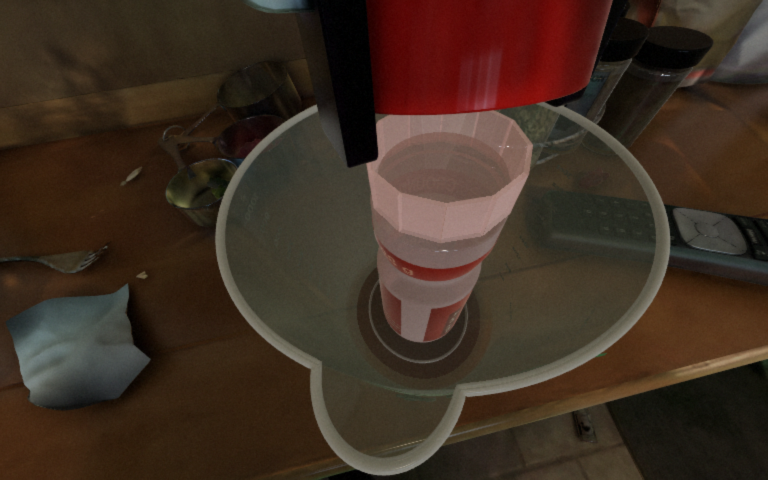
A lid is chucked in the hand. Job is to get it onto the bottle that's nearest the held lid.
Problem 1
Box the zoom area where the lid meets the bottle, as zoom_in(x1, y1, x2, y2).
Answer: zoom_in(330, 0, 720, 390)
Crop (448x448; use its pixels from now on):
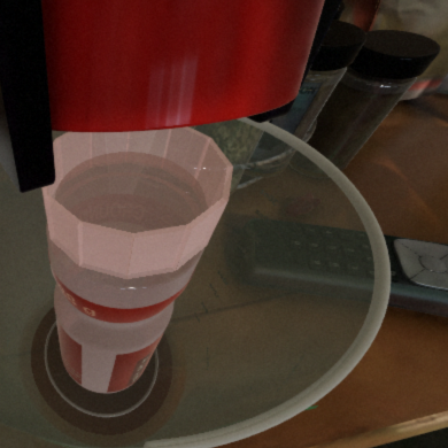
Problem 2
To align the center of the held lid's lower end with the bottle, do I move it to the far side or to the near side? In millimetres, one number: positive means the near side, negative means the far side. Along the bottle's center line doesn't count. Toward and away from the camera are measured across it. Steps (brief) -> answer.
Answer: Leading end at (143, 101), bottle at (132, 165)
Gap along the axis ≈ 15.8 mm
Pushed straight on, it lands at (133, 164)
Its miss has a component of 0.5 px to the far side
Scale that way ≈ 2.47 px/mm
Offset = 0.5 / 2.47 = 0.2 mm
Answer: +0.2
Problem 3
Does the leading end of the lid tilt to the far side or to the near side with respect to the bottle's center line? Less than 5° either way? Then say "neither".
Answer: Near side
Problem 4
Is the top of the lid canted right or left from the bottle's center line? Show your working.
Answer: Leading end at (143, 101)
10 mm back along its center line: (145, 42)
If it were straight, that would be at (151, 45)
The difference has a component of 6.3 px left
At about 5.4 px/mm, that's 6.3 / 5.4 = 1.2 mm
Its top leans asin(1.2 / 10) = 7° that way, so its leading end points right
Answer: Left
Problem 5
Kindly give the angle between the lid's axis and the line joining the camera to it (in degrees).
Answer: 81
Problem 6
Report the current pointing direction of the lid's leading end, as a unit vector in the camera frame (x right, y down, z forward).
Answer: [0.11, 0.80, 0.60]
